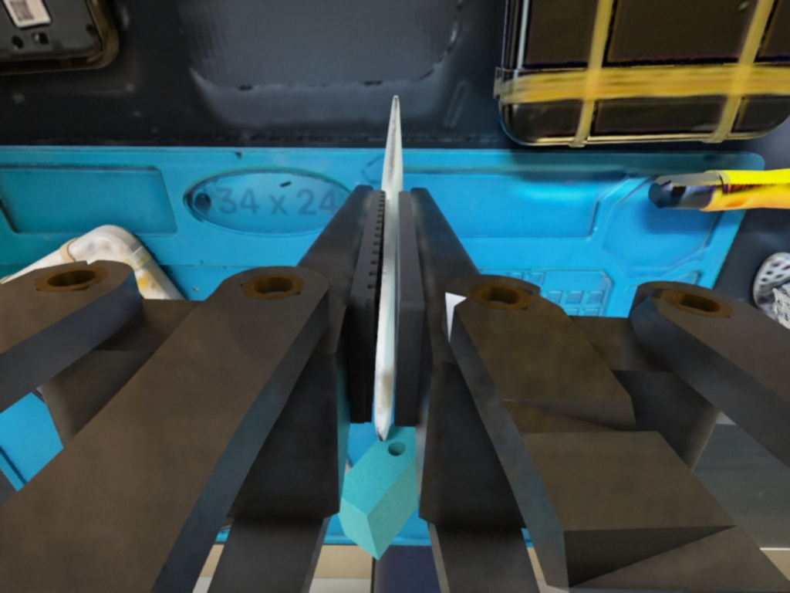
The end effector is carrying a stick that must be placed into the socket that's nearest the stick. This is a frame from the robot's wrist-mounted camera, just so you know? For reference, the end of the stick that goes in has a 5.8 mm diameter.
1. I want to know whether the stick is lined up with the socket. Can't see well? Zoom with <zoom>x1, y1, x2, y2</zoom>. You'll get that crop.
<zoom>340, 370, 440, 470</zoom>
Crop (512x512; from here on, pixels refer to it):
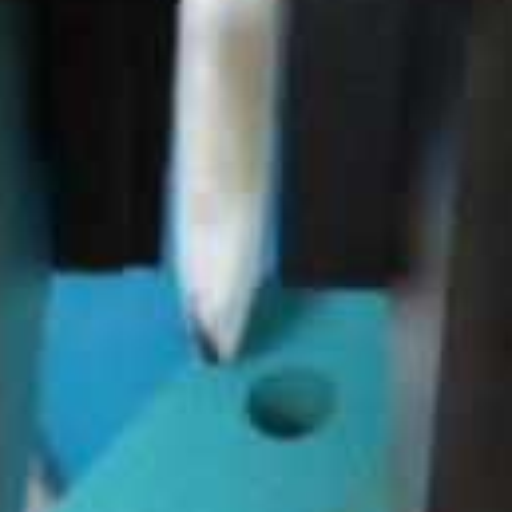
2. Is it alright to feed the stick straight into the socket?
Not yet. Tilt the stick's back end 9° left and 4° away from the camera, pivoting on its leading end. Shift the stick 4.9 mm right and 2.9 mm toward the camera. Then push it straight in.
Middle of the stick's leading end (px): (213, 356)
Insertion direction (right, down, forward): [0.12, 0.84, 0.53]
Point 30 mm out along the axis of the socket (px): (235, 108)
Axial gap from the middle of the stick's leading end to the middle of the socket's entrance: 3.2 mm
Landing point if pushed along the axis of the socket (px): (219, 385)
